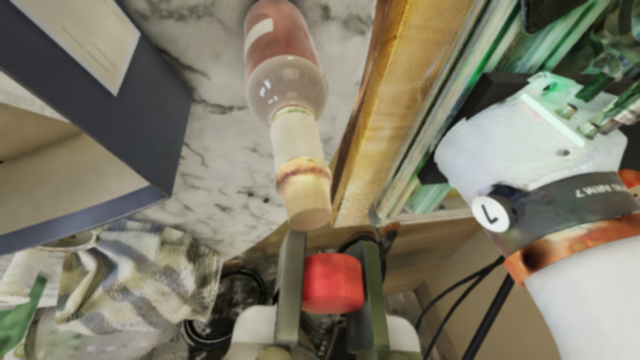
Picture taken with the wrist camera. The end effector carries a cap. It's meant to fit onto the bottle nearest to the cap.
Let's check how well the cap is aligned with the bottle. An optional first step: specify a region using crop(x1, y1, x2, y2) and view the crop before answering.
crop(240, 180, 420, 360)
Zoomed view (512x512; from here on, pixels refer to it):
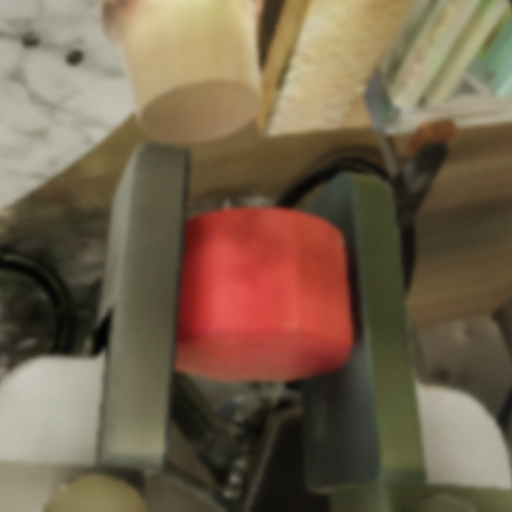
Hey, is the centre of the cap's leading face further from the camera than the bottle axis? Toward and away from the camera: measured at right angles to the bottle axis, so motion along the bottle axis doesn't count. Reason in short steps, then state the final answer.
Leading end at (253,244), bottle at (201,113)
Gap along the axis ≈ 18.0 mm
Pushed straight on, it lands at (229,128)
Its miss has a component of 20.2 px further from the camera
Scale that way ≈ 3.2 px/mm
Offset = 20.2 / 3.2 = 6.3 mm
Answer: yes
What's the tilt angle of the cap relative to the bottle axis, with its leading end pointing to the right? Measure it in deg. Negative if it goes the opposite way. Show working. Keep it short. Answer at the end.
Leading end at (253,244)
10 mm back along its center line: (254,320)
If it were straight, that would be at (269,320)
The difference has a component of 15.1 px to the left
At about 7.77 px/mm, that's 15.1 / 7.77 = 1.9 mm
Its back end leans asin(1.9 / 10) = 11° that way, so its leading end points to the right
Answer: 11
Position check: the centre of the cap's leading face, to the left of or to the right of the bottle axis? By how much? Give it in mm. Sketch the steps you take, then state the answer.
Leading end at (253,244), bottle at (201,113)
Gap along the axis ≈ 18.0 mm
Pushed straight on, it lands at (229,128)
Its miss has a component of 25.1 px to the right
Scale that way ≈ 6.76 px/mm
Offset = 25.1 / 6.76 = 3.7 mm
Answer: 3.7 mm right
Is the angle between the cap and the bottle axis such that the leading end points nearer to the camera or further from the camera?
further
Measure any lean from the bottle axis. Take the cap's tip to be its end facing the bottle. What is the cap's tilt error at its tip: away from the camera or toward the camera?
The tip is off by 3° away from the camera.
